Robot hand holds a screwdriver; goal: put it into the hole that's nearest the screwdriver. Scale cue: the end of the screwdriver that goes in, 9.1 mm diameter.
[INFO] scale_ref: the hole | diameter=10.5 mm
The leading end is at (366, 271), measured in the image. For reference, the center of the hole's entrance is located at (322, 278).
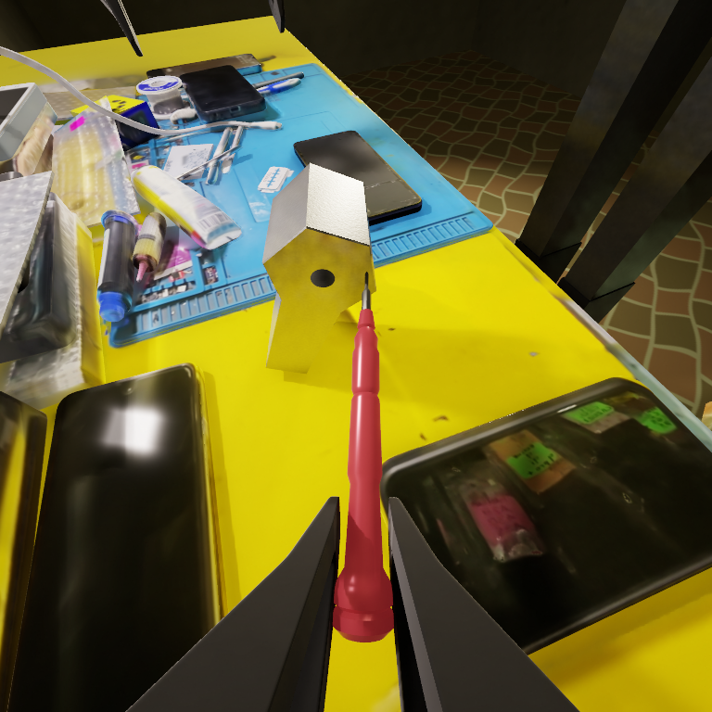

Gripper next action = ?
Tilt the screwdriver's back end 4° to the right and 9° nearer to the camera, pivoting on its leading end. Shift the screwdriver 18.8 mm to the left and 4.8 mm further from the camera. Then guide it straight in.
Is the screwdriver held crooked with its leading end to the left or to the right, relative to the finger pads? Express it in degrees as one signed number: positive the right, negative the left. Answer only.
0
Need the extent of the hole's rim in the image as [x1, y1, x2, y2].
[310, 269, 335, 287]
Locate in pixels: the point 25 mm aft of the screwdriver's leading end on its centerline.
(366, 323)
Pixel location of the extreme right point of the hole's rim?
(335, 278)
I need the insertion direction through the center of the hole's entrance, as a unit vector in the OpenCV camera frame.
[-0.05, -0.83, 0.55]
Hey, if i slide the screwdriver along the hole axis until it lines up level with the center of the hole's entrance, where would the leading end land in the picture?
(366, 268)
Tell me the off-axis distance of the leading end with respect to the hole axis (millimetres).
19.4
